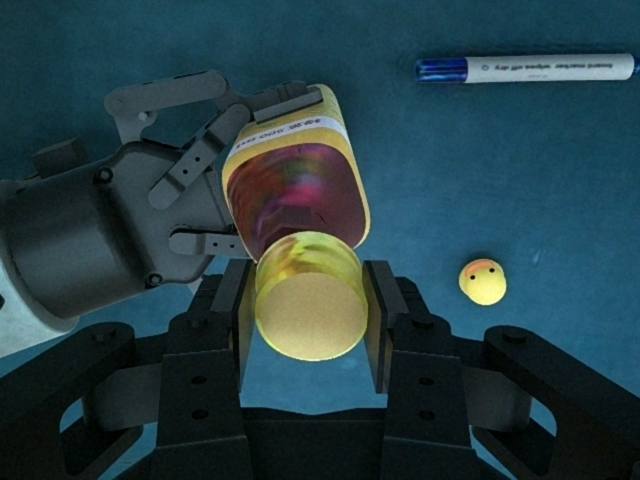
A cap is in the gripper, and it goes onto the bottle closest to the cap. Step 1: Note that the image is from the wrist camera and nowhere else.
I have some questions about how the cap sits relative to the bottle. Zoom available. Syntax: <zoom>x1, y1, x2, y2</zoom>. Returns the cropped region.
<zoom>190, 130, 380, 320</zoom>
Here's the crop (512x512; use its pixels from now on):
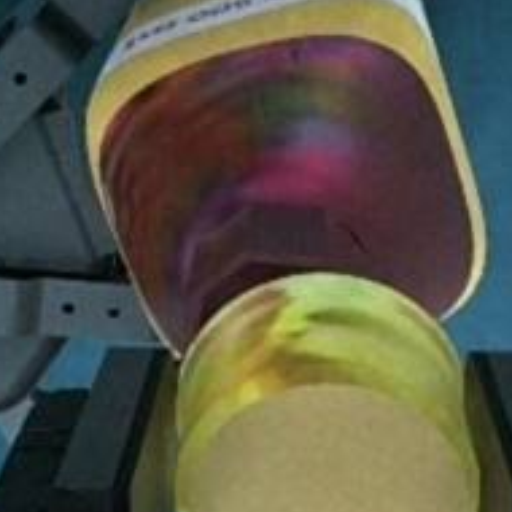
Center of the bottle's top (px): (277, 342)
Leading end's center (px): (321, 402)
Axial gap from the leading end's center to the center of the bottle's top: 29.1 mm
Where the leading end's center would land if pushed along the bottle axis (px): (321, 299)
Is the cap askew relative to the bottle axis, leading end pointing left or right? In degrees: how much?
Left, 1°
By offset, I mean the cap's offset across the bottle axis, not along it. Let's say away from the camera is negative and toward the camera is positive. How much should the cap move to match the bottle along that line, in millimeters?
-6.6 mm
